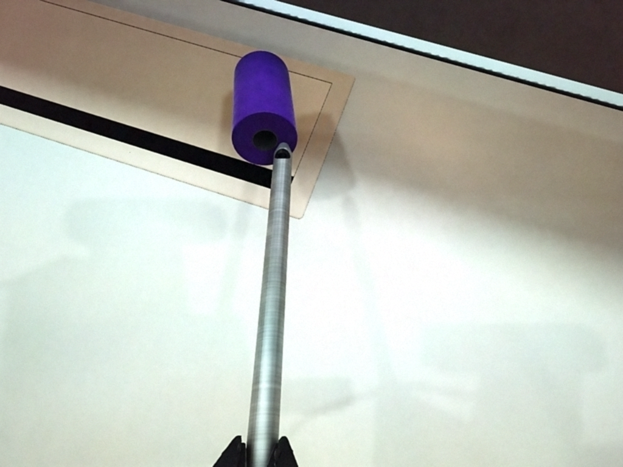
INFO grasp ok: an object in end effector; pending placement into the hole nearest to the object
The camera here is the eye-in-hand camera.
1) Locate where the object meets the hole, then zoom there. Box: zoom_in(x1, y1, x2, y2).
zoom_in(220, 80, 320, 180)
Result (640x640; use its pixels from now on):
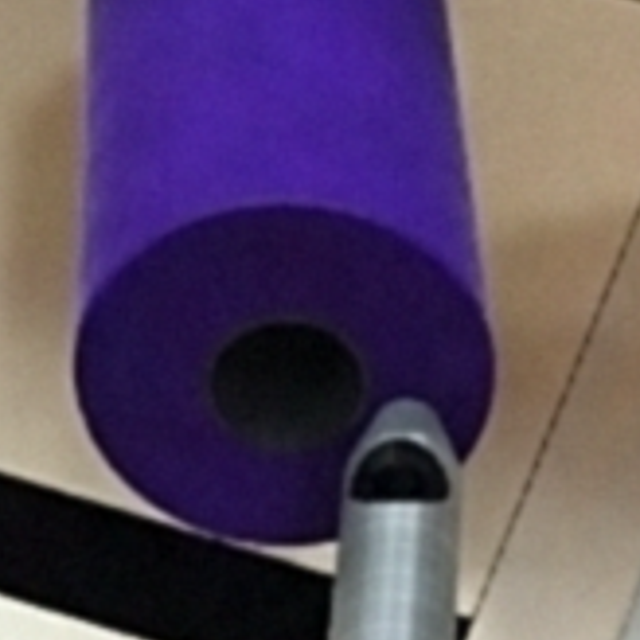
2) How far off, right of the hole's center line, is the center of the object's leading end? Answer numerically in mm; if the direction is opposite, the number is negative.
8.1
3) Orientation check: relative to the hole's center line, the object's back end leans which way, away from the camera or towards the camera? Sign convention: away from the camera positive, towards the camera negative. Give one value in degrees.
0
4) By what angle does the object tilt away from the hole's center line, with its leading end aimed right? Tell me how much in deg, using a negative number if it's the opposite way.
6
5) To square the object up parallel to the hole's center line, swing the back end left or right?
Right
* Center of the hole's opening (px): (287, 385)
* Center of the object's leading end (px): (407, 423)
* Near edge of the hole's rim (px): (281, 321)
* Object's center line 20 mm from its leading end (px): (393, 619)
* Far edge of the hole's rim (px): (292, 446)
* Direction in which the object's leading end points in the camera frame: [0.00, -0.76, 0.65]
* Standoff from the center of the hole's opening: 5.4 mm
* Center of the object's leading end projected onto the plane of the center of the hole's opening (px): (403, 376)
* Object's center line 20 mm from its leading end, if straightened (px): (426, 616)
